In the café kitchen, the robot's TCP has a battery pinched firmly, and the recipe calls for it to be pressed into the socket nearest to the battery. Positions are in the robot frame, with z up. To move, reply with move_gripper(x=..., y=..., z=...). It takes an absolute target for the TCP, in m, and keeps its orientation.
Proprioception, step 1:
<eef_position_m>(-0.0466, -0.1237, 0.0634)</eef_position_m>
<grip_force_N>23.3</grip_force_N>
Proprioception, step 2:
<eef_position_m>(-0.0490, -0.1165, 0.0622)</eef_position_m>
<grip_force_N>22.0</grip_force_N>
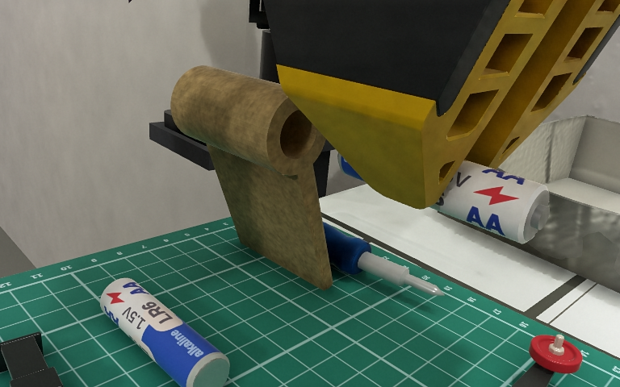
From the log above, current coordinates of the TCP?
(-0.0490, -0.1165, 0.0622)

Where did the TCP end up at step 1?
(-0.0466, -0.1237, 0.0634)
